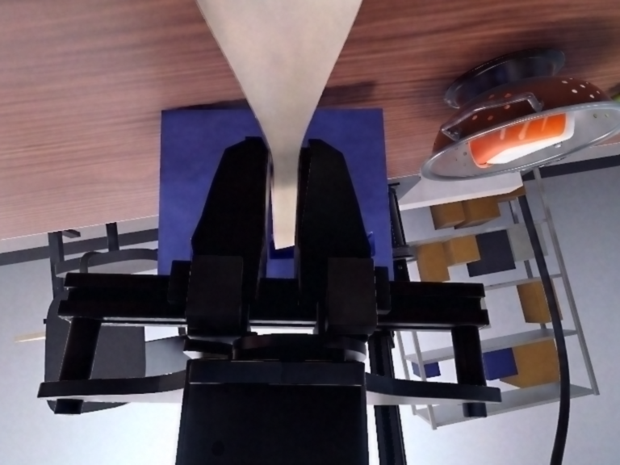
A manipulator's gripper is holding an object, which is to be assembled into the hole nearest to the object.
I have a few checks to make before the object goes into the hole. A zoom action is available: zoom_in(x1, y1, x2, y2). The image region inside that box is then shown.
zoom_in(240, 200, 340, 300)
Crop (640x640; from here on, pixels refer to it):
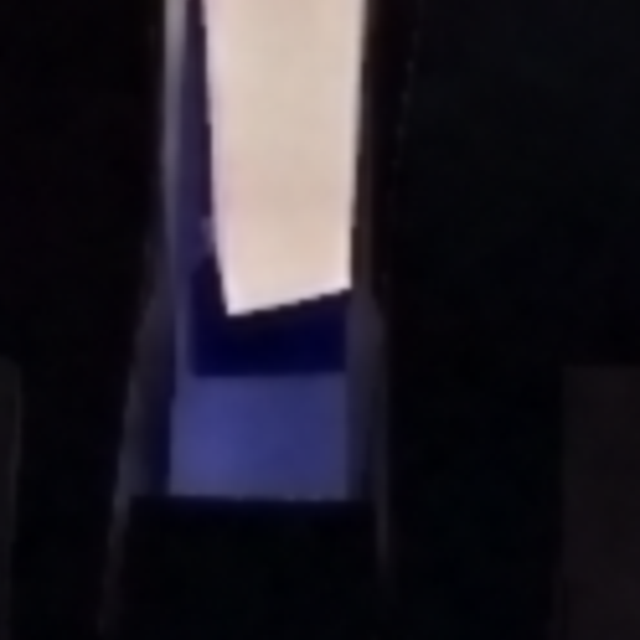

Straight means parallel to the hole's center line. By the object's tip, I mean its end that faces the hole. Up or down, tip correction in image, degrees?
Up 14°

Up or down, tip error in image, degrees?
Down 14°

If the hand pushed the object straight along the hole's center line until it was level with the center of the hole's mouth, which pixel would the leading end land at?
(281, 296)

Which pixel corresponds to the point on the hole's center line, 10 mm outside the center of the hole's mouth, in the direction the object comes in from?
(280, 272)

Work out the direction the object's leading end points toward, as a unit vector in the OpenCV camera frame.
[-0.04, 0.40, 0.91]

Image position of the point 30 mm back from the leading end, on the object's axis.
(275, 45)

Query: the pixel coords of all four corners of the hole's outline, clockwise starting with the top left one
(183, 218), (373, 214), (377, 372), (186, 377)

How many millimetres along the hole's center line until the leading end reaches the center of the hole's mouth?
Unclear from nearly end-on: about 6 to 26 mm. A look from the side would settle it.

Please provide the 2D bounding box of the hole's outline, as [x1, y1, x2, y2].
[183, 214, 377, 377]

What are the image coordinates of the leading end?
(281, 266)

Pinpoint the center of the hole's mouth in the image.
(280, 295)
